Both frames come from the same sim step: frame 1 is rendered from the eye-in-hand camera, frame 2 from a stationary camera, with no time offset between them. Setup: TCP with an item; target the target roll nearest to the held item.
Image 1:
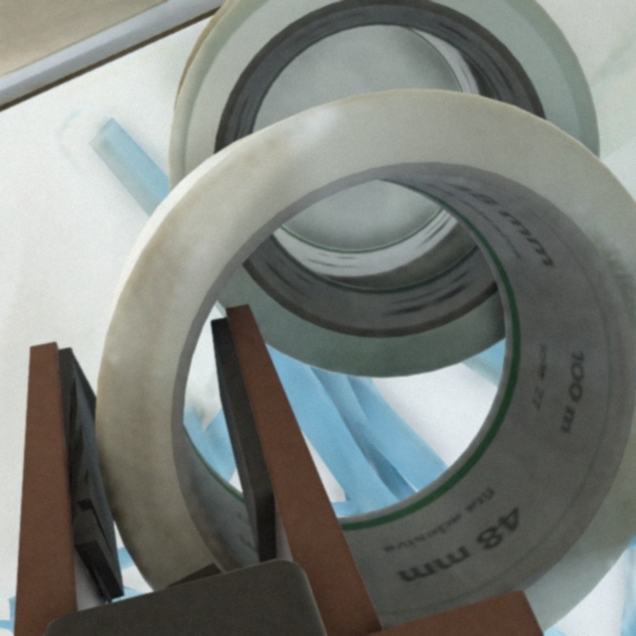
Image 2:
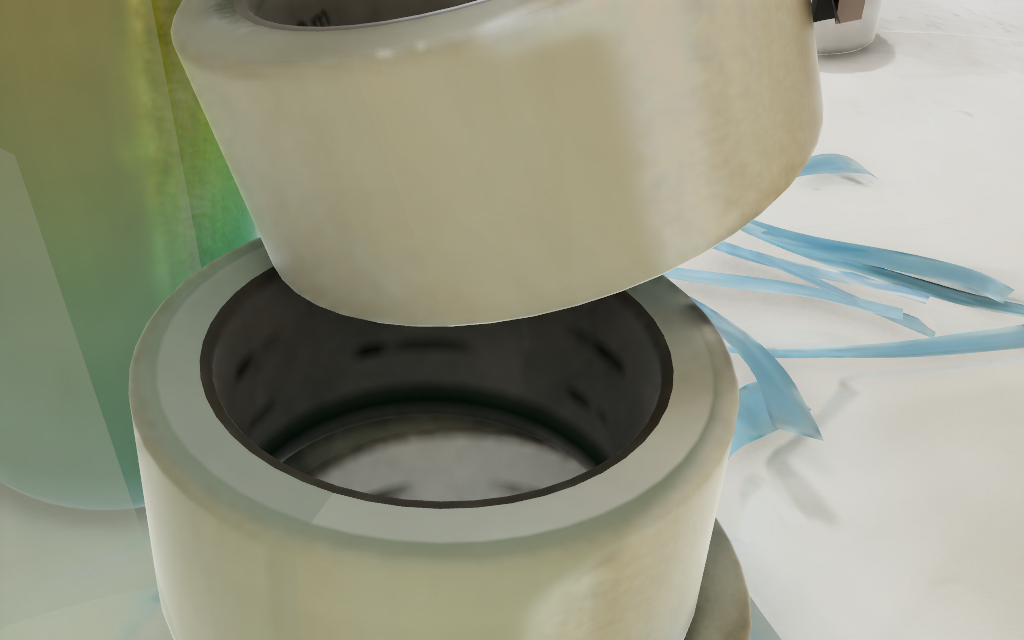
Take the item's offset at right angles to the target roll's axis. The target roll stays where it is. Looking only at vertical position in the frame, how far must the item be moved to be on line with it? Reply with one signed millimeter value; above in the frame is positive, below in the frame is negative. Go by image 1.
+38.5 mm

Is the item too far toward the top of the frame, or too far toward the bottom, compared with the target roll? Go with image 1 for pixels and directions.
Too far toward the bottom

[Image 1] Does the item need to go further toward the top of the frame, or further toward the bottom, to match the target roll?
Further toward the top

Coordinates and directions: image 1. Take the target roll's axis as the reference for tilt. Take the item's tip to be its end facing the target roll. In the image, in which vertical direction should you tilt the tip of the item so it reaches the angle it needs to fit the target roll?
Up

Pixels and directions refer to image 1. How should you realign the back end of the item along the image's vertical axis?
Tilt it down

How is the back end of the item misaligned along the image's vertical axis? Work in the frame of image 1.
Tilted up

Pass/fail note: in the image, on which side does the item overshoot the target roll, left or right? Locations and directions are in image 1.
Left

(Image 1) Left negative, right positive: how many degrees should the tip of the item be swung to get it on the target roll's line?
18°
